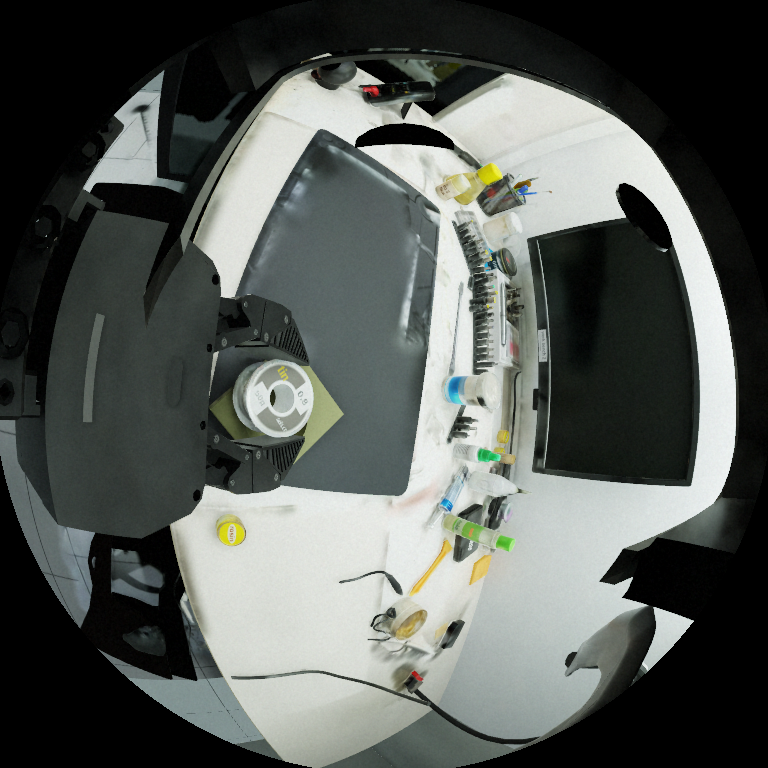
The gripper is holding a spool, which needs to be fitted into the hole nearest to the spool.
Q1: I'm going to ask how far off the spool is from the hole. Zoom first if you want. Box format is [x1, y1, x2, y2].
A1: [160, 310, 380, 530]
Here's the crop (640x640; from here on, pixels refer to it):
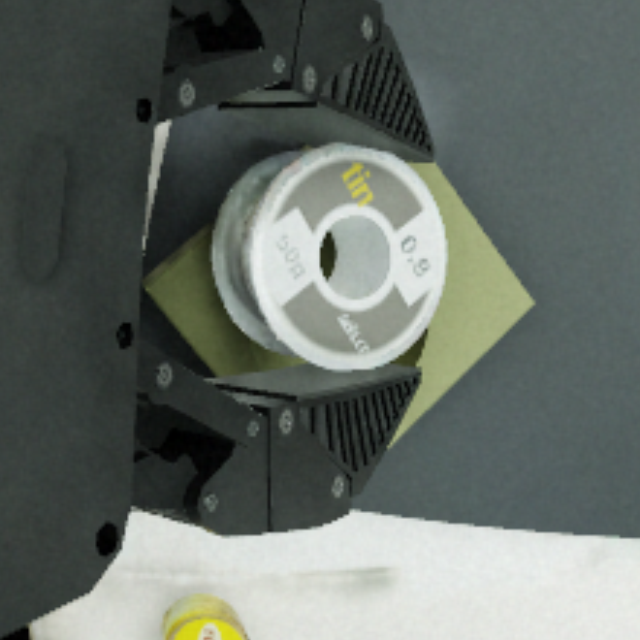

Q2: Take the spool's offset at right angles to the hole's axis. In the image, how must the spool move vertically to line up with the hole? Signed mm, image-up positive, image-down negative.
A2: -18 mm

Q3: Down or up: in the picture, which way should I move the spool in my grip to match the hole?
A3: down

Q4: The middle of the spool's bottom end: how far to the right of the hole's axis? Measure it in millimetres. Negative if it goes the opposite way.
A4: -13

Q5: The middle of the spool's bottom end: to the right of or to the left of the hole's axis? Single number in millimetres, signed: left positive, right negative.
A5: 13

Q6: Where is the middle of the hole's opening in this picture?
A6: (339, 315)

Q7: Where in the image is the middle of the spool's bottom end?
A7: (303, 254)

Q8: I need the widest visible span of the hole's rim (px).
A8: 195

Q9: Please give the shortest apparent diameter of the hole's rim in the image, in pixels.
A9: 183

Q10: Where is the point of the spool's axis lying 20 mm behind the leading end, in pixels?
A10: (336, 257)

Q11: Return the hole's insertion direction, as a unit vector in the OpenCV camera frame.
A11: [-0.62, 0.02, 0.78]

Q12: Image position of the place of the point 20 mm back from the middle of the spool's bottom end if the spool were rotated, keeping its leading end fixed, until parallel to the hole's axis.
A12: (320, 256)

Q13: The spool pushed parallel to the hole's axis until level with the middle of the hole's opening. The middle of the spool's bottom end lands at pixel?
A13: (298, 253)
